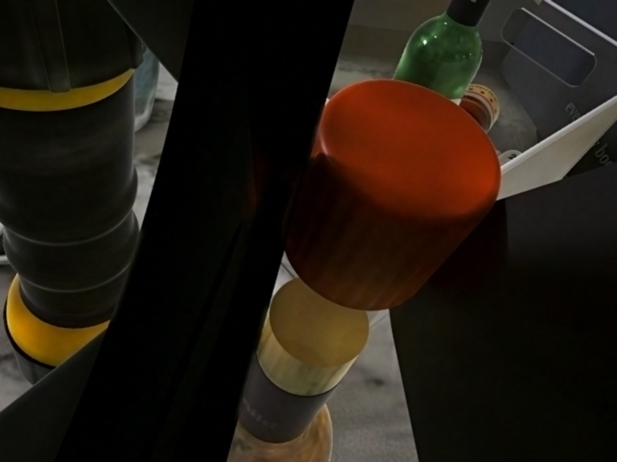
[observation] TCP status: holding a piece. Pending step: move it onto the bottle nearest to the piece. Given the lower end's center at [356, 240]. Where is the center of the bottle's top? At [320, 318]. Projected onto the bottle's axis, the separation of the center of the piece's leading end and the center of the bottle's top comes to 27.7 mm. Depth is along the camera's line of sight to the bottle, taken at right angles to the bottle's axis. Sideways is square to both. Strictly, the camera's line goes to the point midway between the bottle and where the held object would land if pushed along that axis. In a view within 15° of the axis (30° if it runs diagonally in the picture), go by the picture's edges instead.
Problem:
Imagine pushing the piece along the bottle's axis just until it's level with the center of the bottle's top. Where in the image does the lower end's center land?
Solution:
[313, 325]
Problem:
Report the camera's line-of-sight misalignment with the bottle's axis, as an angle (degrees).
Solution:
33°
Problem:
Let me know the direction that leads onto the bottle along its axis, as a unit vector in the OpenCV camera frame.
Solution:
[-0.24, 0.62, 0.75]
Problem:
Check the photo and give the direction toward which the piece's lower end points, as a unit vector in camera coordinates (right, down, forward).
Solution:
[-0.23, 0.54, 0.81]
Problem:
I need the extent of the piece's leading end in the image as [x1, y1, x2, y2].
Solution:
[281, 179, 428, 311]
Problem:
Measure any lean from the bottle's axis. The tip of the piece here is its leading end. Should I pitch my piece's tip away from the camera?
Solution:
No.
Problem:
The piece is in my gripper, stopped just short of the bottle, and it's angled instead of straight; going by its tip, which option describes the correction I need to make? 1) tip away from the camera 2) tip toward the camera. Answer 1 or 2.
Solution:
2
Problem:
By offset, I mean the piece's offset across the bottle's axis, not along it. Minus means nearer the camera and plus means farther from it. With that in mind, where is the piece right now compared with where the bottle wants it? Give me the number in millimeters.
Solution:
-2 mm
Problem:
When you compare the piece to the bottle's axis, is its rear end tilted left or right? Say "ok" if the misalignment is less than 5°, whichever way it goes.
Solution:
ok
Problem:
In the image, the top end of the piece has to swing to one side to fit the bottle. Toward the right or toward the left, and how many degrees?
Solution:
Toward the left, 2°
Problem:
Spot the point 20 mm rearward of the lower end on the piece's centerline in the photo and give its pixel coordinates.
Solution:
[409, 152]
